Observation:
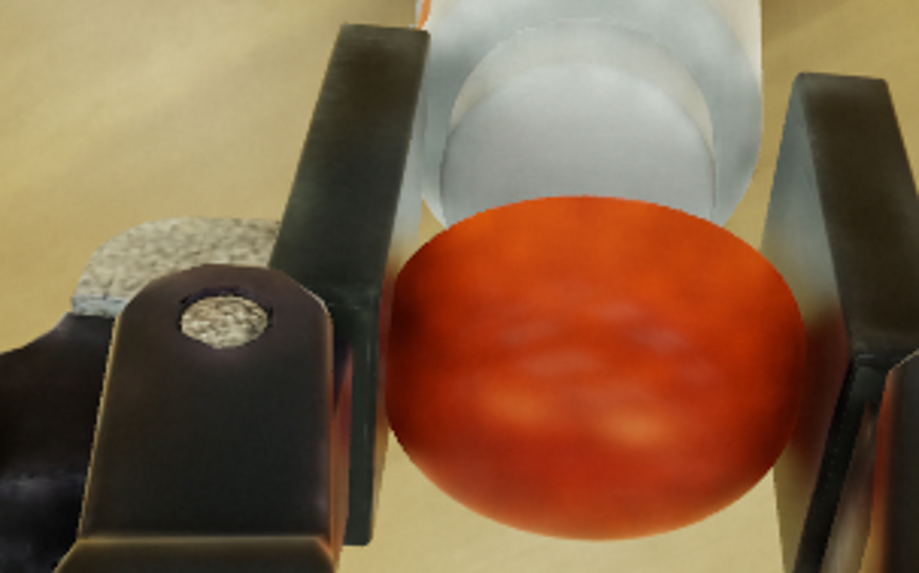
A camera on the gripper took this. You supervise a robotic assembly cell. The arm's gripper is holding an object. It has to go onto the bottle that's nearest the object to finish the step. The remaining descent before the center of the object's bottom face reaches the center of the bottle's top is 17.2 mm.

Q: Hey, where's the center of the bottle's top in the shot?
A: (576, 195)
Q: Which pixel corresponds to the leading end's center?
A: (591, 334)
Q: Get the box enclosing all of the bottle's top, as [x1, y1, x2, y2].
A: [437, 66, 716, 315]
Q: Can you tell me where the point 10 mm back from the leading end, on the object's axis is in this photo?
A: (585, 451)
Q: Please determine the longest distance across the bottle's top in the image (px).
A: 280
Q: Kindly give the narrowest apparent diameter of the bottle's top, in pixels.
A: 247
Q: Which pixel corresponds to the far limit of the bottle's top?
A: (570, 316)
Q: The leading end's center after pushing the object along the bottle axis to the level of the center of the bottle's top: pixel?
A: (596, 221)
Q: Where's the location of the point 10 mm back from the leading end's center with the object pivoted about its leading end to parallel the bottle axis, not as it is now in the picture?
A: (588, 414)
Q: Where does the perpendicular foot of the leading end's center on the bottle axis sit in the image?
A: (568, 306)
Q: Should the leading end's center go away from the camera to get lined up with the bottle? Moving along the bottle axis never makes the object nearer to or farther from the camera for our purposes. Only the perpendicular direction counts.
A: No
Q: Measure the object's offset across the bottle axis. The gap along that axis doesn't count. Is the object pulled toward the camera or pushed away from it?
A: pushed
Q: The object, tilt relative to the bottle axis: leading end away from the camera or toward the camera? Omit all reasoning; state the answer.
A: Toward
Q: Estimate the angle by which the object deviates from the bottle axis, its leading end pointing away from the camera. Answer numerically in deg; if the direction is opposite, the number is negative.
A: -20
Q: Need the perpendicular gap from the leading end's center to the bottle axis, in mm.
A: 2.8
